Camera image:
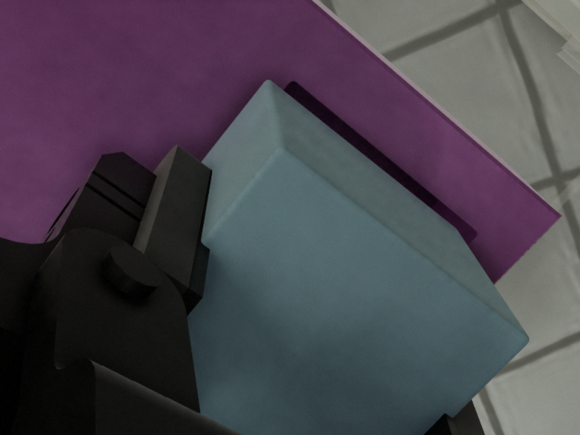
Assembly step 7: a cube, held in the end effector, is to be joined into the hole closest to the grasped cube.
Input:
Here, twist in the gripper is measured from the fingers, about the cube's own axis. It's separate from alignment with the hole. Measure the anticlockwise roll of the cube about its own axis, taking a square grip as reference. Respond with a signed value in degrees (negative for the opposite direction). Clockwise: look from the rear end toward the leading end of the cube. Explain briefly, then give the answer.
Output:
Across its leading end, its midline runs from (212, 336) to (366, 156)
Square in the fingers, that would run from (213, 337) to (364, 154)
So it's rolled about 1° clockwise
Final answer: -1
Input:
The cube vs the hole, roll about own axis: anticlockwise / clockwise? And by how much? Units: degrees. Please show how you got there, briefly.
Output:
Across its leading end, its midline runs from (212, 336) to (366, 156)
Matched to the hole, that would run from (211, 335) to (367, 156)
So it's rolled about 1° anticlockwise
Final answer: 1° anticlockwise
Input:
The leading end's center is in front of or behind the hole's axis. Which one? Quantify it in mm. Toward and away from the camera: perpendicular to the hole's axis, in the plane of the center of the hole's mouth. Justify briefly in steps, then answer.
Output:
Leading end at (286, 249), hole at (307, 252)
Gap along the axis ≈ 5.1 mm
Pushed straight in, it lands at (283, 237)
Its miss has a component of 19.5 px toward the viewer
Scale that way ≈ 6.25 px/mm
Offset = 19.5 / 6.25 = 3.1 mm
Final answer: 3.1 mm in front
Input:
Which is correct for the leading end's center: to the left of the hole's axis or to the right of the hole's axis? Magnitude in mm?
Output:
2.9 mm left
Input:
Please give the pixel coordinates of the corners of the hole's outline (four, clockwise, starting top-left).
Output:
(292, 78), (479, 233), (319, 400), (135, 270)
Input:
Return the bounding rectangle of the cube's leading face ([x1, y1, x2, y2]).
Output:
[115, 76, 458, 398]
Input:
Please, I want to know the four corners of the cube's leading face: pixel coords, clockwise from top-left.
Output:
(267, 76), (458, 229), (302, 398), (115, 269)
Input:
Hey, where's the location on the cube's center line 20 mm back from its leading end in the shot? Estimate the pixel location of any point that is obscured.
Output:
(295, 308)
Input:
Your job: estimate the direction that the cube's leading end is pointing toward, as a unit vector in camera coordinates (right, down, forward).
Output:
[-0.02, -0.40, 0.92]
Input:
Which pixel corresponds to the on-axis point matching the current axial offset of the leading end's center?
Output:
(310, 265)
